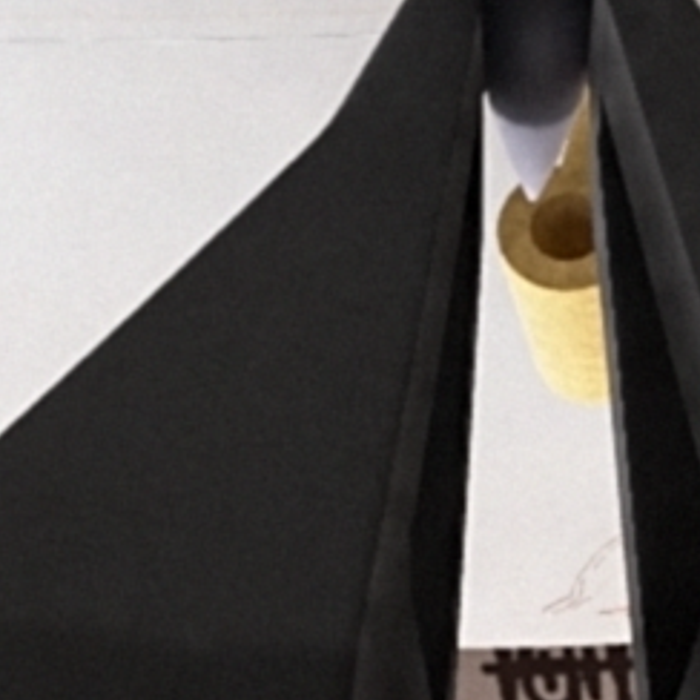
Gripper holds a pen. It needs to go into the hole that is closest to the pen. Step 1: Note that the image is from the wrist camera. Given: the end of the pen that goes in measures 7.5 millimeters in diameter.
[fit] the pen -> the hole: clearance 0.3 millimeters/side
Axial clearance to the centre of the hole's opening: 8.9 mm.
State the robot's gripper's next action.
Tilt the pen's rear end 6° to the left and 3° away from the viewer, pivoting on its leading end. Shift the pen 2.9 mm to the right. Then slide it straight in.
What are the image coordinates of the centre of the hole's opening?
(568, 226)
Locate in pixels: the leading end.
(532, 197)
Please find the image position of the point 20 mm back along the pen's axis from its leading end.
(536, 109)
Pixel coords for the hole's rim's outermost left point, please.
(529, 234)
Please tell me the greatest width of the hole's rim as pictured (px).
79
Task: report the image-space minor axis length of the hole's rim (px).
68
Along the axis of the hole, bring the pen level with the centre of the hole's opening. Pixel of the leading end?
(541, 232)
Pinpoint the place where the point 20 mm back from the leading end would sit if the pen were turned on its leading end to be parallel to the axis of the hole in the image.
(509, 104)
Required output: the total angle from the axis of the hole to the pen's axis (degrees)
7
